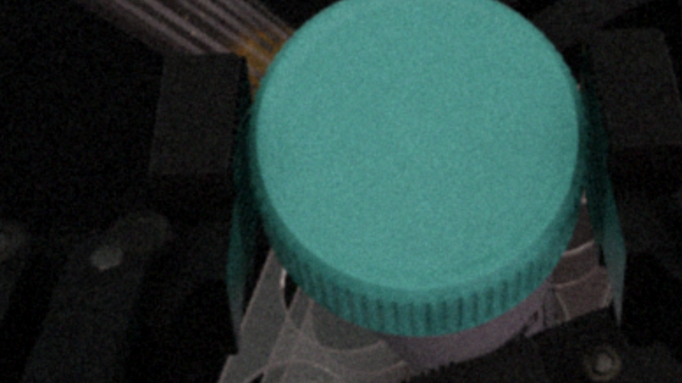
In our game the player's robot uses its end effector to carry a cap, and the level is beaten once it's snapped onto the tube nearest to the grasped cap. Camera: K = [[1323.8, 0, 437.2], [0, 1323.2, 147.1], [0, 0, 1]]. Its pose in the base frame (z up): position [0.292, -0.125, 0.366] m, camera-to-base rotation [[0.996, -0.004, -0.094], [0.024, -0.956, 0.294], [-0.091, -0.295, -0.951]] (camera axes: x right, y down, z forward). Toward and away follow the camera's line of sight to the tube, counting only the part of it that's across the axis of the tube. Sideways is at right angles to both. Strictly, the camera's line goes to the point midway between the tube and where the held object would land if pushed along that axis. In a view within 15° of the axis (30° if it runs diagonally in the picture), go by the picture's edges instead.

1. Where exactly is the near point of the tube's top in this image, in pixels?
(475, 330)
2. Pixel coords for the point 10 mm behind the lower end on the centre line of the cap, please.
(418, 144)
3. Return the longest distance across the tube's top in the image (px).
237
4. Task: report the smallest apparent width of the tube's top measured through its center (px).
227
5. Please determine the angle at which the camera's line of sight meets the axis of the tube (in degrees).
15
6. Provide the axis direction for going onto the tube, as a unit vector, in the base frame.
[0.00, 0.00, -1.00]
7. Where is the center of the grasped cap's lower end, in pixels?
(419, 175)
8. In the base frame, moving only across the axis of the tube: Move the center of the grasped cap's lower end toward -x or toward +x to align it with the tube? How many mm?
0.3 mm -x
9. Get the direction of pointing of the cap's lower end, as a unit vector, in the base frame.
[-0.09, -0.03, -1.00]
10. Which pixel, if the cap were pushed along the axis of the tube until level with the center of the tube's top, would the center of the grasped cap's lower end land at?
(435, 219)
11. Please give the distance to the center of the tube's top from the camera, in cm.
15.7 cm
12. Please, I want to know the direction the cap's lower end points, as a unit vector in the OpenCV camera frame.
[0.00, 0.32, 0.95]
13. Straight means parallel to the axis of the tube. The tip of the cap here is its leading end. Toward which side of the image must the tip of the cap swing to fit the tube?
Right
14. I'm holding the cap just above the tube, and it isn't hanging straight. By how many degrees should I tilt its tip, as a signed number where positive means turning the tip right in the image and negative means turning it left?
5°
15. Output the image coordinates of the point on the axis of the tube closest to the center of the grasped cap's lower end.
(416, 176)
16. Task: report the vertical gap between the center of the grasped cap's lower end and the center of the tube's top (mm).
18.7
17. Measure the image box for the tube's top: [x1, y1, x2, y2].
[317, 109, 550, 337]
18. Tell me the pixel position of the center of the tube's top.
(433, 219)
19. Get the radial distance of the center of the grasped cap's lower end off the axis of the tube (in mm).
0.3
